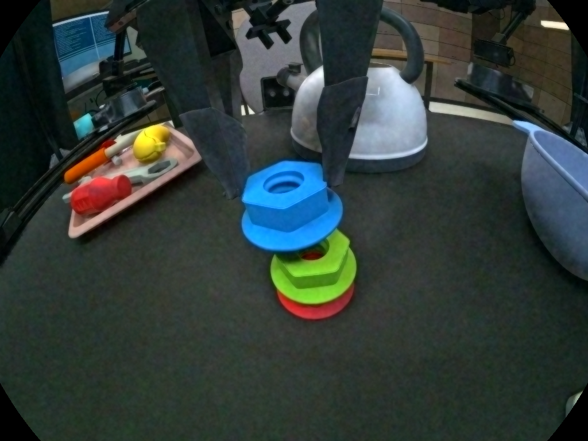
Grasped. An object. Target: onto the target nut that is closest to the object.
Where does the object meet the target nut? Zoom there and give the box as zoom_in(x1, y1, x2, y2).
zoom_in(170, 110, 380, 320)
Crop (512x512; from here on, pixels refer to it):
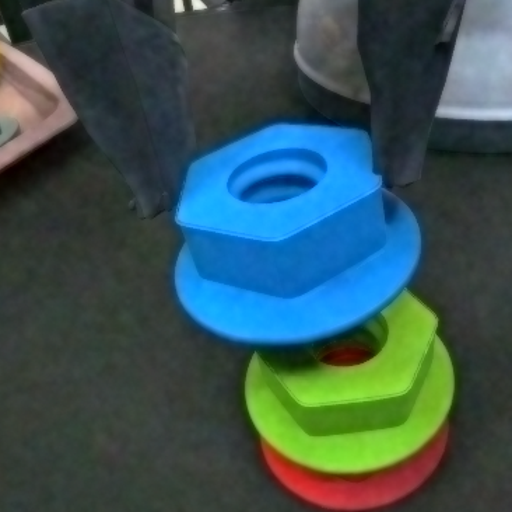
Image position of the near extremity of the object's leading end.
(303, 346)
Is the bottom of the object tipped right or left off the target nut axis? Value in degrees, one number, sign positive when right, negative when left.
4
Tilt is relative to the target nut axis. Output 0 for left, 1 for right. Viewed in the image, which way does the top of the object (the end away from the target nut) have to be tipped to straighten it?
1
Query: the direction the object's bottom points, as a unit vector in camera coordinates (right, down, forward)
[0.18, 0.74, 0.64]
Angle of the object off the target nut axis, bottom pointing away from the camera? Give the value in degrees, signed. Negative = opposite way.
-3
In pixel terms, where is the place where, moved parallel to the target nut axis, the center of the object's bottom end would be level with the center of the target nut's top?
(305, 310)
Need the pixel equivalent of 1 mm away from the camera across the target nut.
5.3
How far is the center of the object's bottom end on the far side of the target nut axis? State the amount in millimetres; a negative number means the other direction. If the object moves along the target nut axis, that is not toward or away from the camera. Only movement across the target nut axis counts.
4.9
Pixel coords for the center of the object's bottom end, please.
(296, 253)
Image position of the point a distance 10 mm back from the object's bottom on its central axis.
(281, 193)
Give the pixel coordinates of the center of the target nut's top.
(344, 329)
